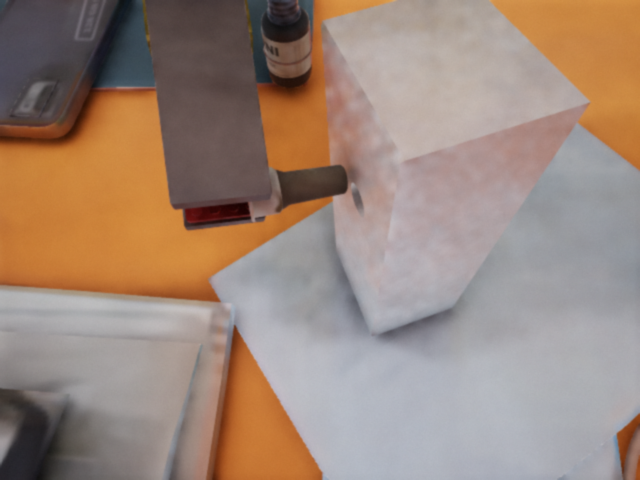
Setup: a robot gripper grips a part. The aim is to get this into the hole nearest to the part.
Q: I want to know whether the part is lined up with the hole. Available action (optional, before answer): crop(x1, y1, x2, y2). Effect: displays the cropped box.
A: crop(250, 100, 370, 220)
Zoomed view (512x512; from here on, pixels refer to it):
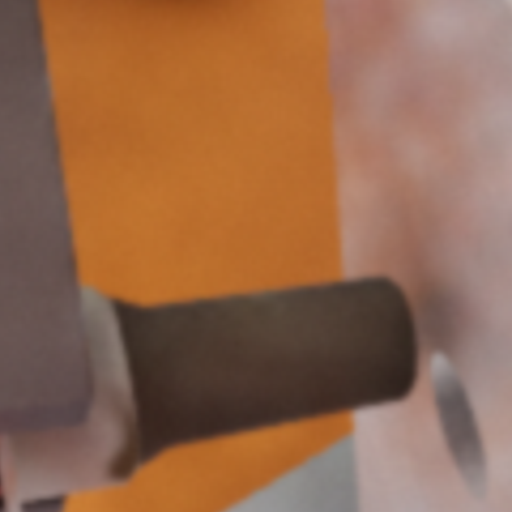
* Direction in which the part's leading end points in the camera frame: [0.97, -0.19, 0.16]
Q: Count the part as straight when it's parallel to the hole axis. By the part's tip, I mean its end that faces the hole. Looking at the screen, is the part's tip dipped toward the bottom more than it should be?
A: Yes
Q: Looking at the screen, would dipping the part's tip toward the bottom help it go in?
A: No
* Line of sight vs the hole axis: 77.3 deg
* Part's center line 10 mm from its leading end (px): [254, 361]
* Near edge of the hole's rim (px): [476, 423]
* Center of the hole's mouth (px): [458, 426]
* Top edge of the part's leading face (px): [391, 274]
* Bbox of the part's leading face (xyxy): [384, 274, 420, 398]
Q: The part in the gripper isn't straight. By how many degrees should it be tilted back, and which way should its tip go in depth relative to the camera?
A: 2.9°, tip toward the camera
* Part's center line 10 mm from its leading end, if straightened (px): [258, 382]
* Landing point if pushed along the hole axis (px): [425, 329]
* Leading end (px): [401, 336]
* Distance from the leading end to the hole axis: 6.9 mm
